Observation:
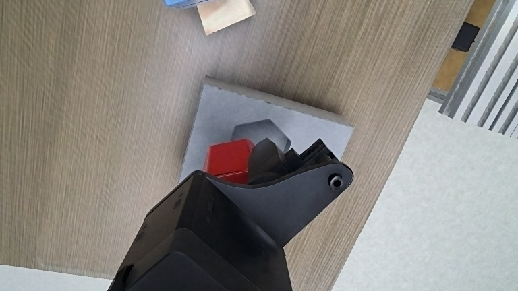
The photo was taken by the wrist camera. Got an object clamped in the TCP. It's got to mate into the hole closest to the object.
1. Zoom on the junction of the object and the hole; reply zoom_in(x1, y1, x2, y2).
zoom_in(100, 20, 320, 240)
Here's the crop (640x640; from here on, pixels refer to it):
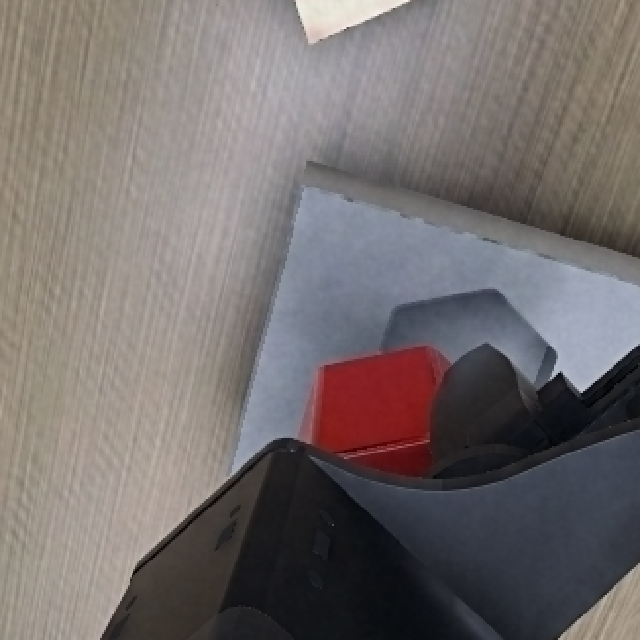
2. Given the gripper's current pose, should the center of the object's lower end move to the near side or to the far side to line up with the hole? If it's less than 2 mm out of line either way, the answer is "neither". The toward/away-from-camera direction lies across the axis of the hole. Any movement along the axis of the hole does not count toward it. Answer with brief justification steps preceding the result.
Leading end at (397, 441), hole at (461, 377)
Gap along the axis ≈ 24.9 mm
Pushed straight in, it lands at (392, 393)
Its miss has a component of 2.7 px to the far side
Scale that way ≈ 3.99 px/mm
Offset = 2.7 / 3.99 = 0.7 mm
So: neither
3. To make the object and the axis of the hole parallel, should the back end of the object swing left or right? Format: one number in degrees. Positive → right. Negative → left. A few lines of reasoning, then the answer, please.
Leading end at (397, 441)
10 mm back along its center line: (399, 464)
If it were straight, that would be at (399, 464)
The difference has a component of 0.1 px right
At about 5.14 px/mm, that's 0.1 / 5.14 = 0.0 mm
Its back end leans asin(0.0 / 10) = 0° that way
So: 0
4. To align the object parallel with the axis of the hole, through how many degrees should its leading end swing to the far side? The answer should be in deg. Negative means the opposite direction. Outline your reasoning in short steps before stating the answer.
Leading end at (397, 441)
10 mm back along its center line: (399, 464)
If it were straight, that would be at (399, 464)
The difference has a component of 0.2 px to the near side
At about 4.55 px/mm, that's 0.2 / 4.55 = 0.0 mm
Its back end leans asin(0.0 / 10) = 0° that way
So: 0
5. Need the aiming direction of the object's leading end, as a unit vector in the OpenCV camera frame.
[-0.11, -0.37, 0.92]
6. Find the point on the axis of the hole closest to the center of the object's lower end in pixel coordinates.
(474, 424)
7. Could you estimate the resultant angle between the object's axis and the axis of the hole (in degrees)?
0
